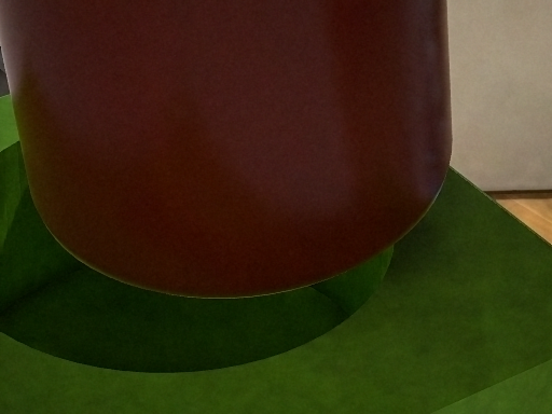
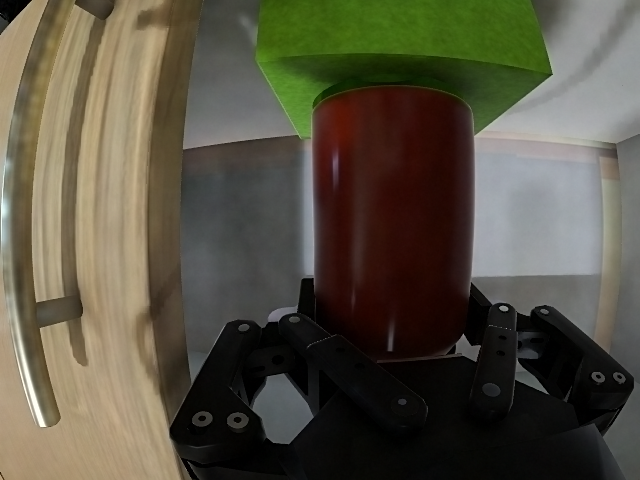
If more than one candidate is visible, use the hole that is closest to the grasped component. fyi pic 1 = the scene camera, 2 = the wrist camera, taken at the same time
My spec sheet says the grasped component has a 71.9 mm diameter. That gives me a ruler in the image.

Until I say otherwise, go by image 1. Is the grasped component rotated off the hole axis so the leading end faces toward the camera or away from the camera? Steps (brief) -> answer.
Leading end at x=242, y=170
30 mm back along its center line: x=224, y=25
If it were straight, that would be at x=243, y=18
The difference has a component of 5.8 px toward the camera
At about 3.13 px/mm, that's 5.8 / 3.13 = 1.9 mm
Its back end leans asin(1.9 / 30) = 4° that way, so its leading end points away from the camera
Answer: away
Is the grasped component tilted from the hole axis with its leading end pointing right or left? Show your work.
Leading end at x=242, y=170
30 mm back along its center line: x=224, y=25
If it were straight, that would be at x=243, y=18
The difference has a component of 18.6 px left
At about 6.16 px/mm, that's 18.6 / 6.16 = 3.0 mm
Its back end leans asin(3.0 / 30) = 6° that way, so its leading end points right
Answer: right
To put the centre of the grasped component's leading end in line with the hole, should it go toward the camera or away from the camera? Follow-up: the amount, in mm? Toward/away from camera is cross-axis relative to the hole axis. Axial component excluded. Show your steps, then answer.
Image 1: leading end at x=242, y=170, hole at x=168, y=227
Image 2: leading end at x=391, y=107, hole at x=389, y=108
Let g be the gap along the axis, d the offset away from image 1's camera, and s the offset to the right in image 1
s ≈ 12.5 mm
In image 1 it looks 9.5 mm out along the axis: 0.81 g + 0.59 d - 0.01 s = 9.5
In image 2 it looks -0.5 mm out along the axis: 0.93 g - 0.24 d - 0.29 s = -0.5
Solving: g = 5.6 mm, d = 8.6 mm
Answer: toward, 8.6 mm
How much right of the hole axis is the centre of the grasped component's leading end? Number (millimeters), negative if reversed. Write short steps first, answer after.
Leading end at x=242, y=170, hole at x=168, y=227
Gap along the axis ≈ 5.6 mm
Pushed straight in, it lands at x=241, y=197
Its miss has a component of 73.1 px right
Scale that way ≈ 5.86 px/mm
Offset = 73.1 / 5.86 = 12.5 mm
Answer: +12.5
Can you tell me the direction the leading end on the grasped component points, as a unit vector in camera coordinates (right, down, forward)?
[0.08, 0.77, 0.63]
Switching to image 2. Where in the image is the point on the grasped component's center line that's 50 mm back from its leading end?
x=393, y=218
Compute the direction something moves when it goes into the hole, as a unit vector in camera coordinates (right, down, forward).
[0.00, -1.00, -0.03]
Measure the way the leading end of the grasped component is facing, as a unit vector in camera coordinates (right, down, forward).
[-0.01, -0.99, -0.15]
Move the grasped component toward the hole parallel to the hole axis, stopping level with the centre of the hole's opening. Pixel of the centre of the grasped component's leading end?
x=391, y=96
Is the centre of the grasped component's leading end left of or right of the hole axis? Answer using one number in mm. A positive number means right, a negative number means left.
+1.3
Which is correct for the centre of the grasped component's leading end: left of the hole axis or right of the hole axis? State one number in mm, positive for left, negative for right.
-1.3
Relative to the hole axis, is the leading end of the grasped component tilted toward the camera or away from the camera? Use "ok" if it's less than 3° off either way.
toward
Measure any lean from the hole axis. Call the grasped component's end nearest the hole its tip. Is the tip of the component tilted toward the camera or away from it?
toward
